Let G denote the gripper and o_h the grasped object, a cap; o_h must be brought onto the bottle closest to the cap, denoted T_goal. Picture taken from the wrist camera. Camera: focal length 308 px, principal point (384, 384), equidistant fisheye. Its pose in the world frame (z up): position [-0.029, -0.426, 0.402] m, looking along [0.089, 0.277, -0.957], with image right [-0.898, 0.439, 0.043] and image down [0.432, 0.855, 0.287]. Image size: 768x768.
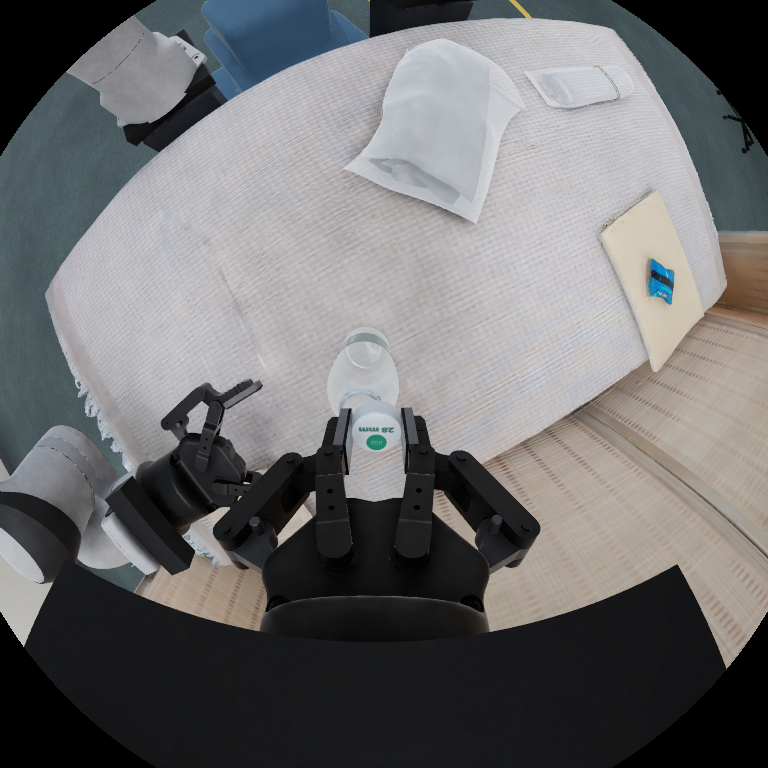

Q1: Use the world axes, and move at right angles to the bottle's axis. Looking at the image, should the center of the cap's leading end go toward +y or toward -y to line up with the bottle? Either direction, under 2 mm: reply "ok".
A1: -y
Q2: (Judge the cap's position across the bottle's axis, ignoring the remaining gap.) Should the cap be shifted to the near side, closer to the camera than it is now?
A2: No
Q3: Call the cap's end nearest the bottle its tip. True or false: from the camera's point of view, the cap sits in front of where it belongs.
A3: True
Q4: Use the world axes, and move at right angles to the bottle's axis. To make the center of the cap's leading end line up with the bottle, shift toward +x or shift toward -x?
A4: +x
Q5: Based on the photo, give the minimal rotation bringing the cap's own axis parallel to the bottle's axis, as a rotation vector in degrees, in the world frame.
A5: [10, -7, 0]
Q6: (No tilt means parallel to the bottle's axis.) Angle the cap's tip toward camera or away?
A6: away
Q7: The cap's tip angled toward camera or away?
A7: toward
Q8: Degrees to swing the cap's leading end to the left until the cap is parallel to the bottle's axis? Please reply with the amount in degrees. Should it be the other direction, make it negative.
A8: 1.2
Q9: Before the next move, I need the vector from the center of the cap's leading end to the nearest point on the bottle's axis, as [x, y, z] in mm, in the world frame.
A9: [9.9, -3.2, 0.0]
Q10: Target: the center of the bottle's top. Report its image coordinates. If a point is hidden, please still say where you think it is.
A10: (360, 420)
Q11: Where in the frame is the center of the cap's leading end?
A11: (376, 420)
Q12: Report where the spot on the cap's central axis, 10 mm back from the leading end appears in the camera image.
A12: (376, 430)
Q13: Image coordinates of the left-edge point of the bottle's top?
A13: (340, 419)
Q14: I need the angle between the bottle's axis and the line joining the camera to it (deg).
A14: 23.5
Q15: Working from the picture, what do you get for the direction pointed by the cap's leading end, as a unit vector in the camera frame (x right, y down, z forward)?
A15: [-0.02, -0.48, 0.88]
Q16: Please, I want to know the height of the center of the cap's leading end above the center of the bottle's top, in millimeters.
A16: 4.8
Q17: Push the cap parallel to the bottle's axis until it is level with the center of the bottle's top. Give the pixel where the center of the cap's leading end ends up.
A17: (376, 417)
